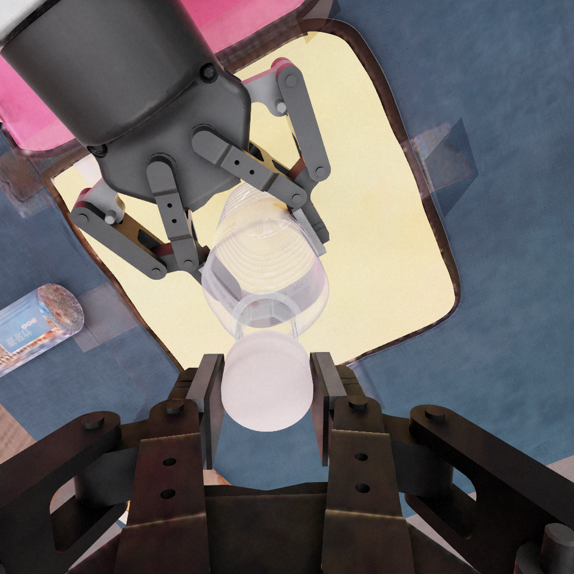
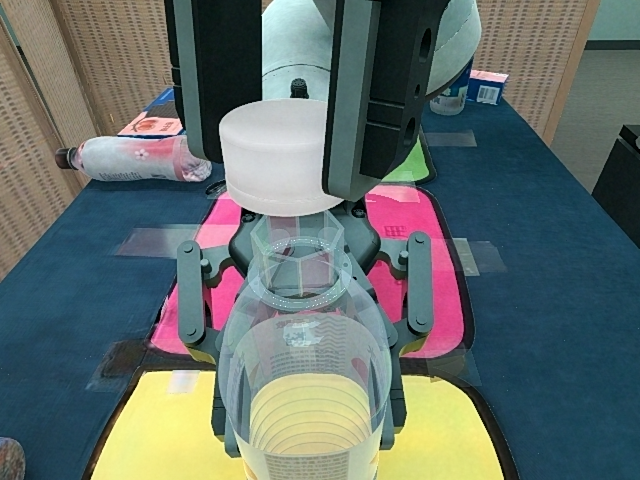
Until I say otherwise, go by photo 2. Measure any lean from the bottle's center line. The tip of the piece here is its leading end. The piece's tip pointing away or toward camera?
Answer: toward
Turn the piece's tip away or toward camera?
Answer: away
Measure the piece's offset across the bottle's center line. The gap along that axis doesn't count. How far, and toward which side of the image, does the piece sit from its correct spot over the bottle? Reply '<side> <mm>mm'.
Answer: left 1.0mm
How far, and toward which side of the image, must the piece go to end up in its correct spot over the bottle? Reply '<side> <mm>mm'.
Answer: right 1.0mm
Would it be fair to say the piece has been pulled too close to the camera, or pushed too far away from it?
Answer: pulled
